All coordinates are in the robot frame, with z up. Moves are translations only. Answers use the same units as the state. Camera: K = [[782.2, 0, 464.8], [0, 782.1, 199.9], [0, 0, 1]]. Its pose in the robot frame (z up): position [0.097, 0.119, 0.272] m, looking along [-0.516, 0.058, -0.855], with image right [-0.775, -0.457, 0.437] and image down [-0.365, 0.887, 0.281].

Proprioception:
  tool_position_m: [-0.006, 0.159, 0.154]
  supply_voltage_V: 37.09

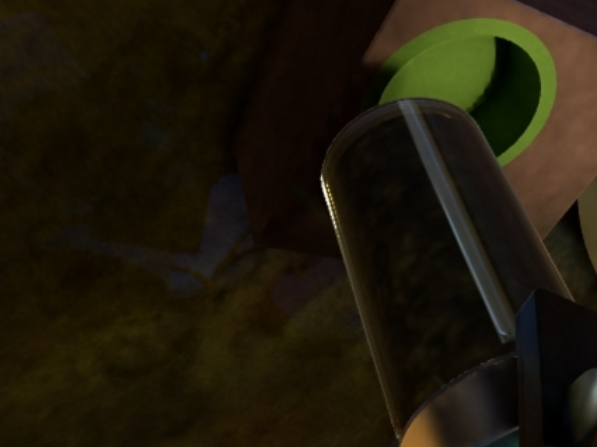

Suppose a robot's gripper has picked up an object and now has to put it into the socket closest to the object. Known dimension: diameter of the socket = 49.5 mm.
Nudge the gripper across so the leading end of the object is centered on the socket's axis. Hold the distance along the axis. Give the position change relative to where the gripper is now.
[-0.019, -0.012, 0.002]
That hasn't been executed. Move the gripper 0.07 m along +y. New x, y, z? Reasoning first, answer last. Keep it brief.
Now at [-0.006, 0.159, 0.154]
Move by [0.000, 0.070, 0.000]
x: -0.006 + 0.000 = -0.006
y: 0.159 + 0.070 = 0.229
z: 0.154 + 0.000 = 0.154
=> [-0.006, 0.229, 0.154]
